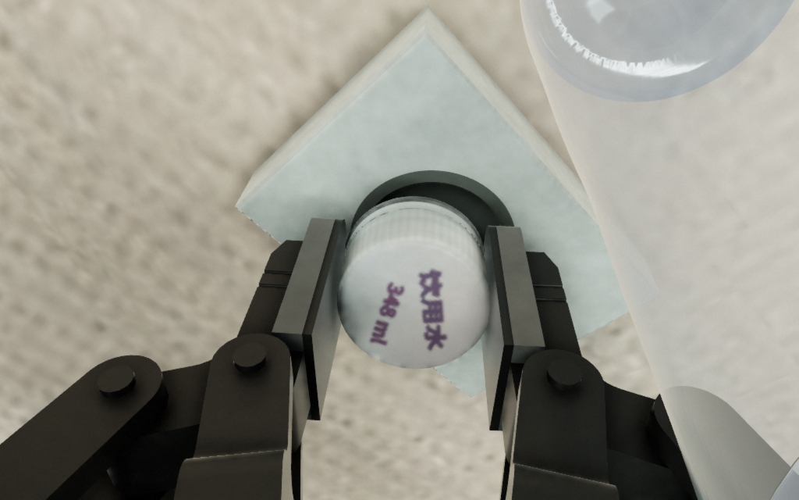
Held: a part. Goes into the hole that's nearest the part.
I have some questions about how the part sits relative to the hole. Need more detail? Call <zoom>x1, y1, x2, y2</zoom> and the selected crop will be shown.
<zoom>260, 60, 570, 370</zoom>
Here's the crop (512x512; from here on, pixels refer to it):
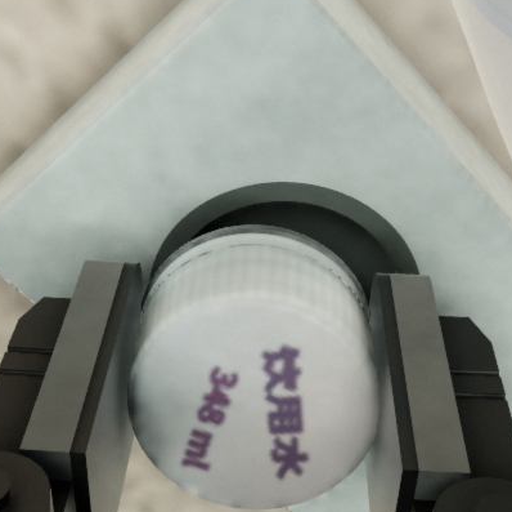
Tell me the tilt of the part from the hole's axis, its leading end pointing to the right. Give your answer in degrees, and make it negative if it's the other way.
-1
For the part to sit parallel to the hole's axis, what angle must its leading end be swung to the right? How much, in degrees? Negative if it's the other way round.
+1
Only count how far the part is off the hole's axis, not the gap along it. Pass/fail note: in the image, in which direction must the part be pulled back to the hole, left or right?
Right
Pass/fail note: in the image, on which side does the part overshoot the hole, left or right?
Left
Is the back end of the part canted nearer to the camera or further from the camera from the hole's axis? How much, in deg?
Nearer, 9°
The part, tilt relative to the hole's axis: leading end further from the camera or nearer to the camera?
Further
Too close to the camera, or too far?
Too close.
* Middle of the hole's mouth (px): (284, 303)
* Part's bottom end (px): (254, 333)
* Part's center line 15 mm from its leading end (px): (250, 391)
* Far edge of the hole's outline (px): (276, 391)
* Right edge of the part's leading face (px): (371, 341)
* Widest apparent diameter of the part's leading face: 233 px
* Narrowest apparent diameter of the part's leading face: 205 px
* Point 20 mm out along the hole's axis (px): (279, 394)
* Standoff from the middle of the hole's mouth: 10 mm
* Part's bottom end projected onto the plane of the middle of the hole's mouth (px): (258, 292)
